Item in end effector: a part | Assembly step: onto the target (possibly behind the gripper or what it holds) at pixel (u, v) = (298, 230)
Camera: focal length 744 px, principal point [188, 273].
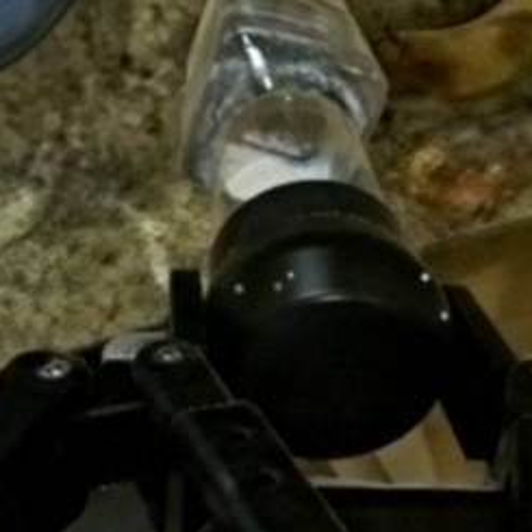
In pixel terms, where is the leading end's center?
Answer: [307, 266]

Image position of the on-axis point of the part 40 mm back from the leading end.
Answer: [329, 381]

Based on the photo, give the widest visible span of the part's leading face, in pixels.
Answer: 200 px

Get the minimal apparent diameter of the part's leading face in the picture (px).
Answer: 161 px

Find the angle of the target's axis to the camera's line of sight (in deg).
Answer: 31.6°

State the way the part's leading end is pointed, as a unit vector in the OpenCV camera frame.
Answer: [0.02, -0.58, 0.82]

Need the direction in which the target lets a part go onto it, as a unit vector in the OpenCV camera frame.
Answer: [0.03, -0.56, 0.83]

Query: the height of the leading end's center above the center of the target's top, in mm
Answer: 12.5 mm

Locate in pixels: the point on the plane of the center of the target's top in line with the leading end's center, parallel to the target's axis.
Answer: [302, 239]

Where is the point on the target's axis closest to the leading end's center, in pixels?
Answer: [303, 257]

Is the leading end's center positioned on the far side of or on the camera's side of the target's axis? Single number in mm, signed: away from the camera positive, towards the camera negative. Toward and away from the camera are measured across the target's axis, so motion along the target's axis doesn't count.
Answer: +3.0

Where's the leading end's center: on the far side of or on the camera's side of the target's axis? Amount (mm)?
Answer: Far side, 3.0 mm
